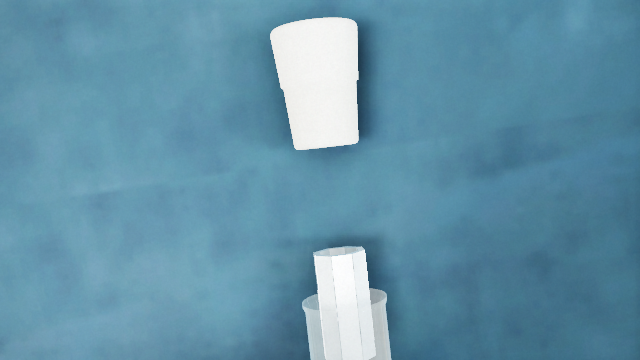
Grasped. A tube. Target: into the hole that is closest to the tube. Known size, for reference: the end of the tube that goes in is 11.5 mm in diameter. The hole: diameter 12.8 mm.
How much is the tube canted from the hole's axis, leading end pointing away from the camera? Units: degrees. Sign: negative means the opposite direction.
+1
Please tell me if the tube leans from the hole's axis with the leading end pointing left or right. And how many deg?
0°
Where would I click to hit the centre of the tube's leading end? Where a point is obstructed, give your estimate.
(338, 251)
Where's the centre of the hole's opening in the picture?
(326, 146)
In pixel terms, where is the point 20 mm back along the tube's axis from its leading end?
(348, 336)
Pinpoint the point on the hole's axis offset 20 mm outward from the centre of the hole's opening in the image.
(336, 233)
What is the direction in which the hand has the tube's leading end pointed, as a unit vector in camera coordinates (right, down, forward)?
[-0.11, -0.99, -0.05]
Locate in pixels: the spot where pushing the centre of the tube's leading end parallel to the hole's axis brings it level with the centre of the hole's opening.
(326, 146)
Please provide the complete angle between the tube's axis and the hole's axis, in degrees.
1°
